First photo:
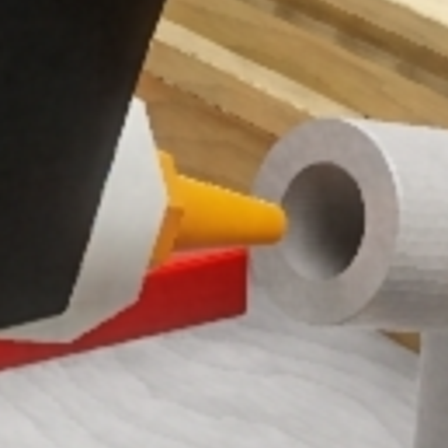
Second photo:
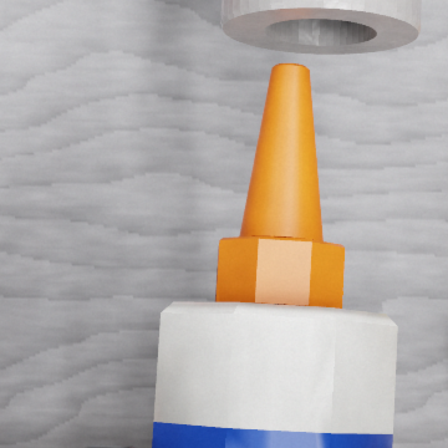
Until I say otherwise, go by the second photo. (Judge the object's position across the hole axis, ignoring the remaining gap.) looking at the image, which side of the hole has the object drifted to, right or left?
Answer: left
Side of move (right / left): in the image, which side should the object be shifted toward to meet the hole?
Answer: Right
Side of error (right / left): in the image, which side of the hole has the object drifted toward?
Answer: Left
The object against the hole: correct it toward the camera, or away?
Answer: toward the camera
